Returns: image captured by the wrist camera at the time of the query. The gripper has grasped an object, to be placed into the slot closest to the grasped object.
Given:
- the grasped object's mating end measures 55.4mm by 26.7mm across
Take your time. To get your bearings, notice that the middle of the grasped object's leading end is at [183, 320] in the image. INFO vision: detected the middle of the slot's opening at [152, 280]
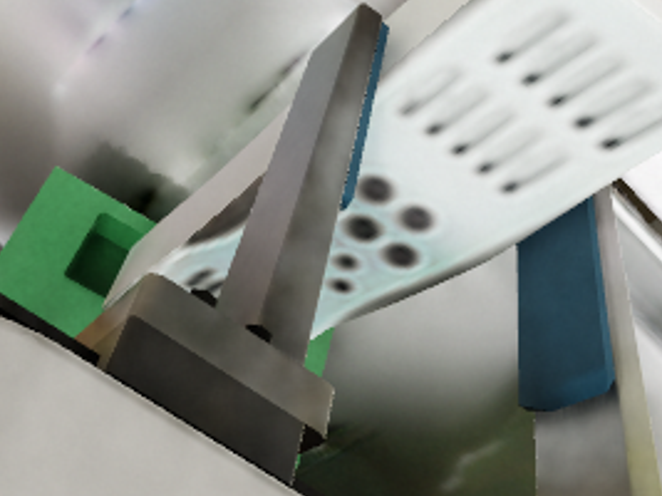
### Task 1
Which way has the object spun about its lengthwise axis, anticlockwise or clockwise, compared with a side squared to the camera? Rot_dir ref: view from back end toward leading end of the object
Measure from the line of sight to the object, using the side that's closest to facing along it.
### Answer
anticlockwise

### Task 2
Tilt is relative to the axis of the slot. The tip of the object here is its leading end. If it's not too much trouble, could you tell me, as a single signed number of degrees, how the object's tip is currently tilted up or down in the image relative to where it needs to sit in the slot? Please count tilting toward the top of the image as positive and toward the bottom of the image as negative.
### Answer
-6°

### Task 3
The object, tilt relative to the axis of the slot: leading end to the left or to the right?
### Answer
left

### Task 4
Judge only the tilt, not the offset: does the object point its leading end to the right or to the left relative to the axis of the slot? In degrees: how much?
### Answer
left, 10 degrees

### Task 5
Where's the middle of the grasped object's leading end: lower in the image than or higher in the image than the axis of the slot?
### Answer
lower

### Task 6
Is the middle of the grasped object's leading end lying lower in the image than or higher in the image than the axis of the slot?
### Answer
lower
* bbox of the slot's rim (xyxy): [62, 209, 234, 356]
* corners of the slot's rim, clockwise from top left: [99, 209], [234, 286], [207, 356], [62, 275]
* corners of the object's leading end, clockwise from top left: [129, 246], [257, 329], [240, 397], [100, 309]
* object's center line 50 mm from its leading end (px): [270, 259]
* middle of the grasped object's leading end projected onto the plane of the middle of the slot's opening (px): [177, 325]
